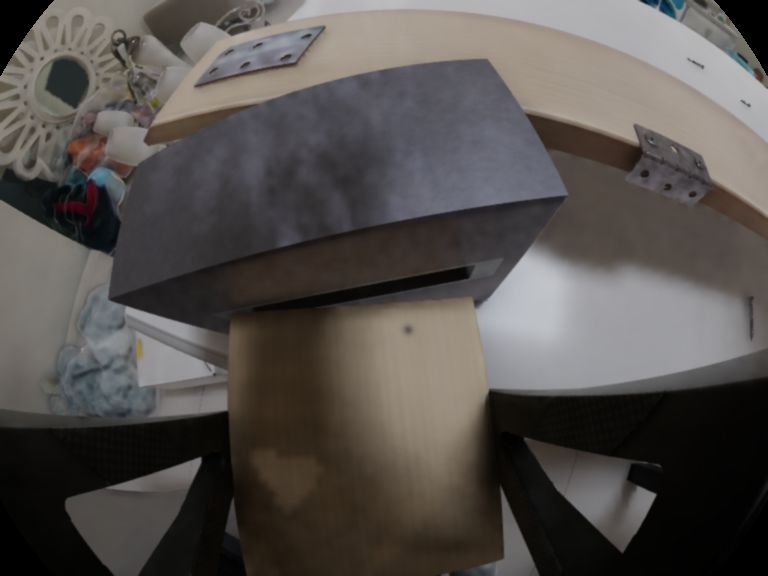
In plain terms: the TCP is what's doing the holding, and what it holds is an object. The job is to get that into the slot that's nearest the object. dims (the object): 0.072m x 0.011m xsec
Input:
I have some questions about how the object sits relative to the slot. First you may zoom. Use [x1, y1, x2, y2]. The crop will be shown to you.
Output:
[120, 126, 570, 576]
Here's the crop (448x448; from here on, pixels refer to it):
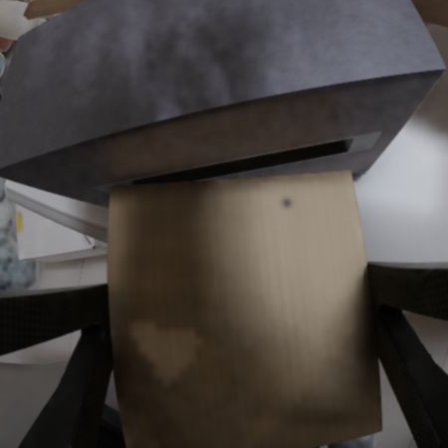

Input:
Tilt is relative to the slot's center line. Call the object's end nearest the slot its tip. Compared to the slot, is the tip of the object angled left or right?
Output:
Right.

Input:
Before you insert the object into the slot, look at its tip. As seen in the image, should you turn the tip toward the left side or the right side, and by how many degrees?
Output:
The left side, 4 degrees

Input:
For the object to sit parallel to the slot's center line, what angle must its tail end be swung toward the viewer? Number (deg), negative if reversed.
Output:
-6

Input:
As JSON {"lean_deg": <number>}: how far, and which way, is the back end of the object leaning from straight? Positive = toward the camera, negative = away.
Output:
{"lean_deg": 6}

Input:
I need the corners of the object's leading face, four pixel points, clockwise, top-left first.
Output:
(109, 185), (351, 168), (341, 181), (123, 196)

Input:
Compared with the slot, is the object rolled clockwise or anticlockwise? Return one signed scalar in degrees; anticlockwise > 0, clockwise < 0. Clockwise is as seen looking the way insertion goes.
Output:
-11

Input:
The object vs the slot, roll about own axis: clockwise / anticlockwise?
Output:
clockwise

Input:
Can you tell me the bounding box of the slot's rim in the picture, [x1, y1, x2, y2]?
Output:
[112, 137, 354, 192]

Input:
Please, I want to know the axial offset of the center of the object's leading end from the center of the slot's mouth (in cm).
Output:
0.47 cm

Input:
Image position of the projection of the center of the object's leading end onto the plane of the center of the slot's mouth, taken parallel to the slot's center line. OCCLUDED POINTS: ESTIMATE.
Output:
(227, 169)

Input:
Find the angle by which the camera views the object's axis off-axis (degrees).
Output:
71°

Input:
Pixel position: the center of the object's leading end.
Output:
(229, 184)

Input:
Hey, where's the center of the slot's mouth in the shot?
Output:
(229, 168)

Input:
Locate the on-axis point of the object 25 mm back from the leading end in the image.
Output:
(235, 269)

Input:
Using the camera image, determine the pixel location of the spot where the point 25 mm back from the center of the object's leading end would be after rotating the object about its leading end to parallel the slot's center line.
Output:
(241, 268)
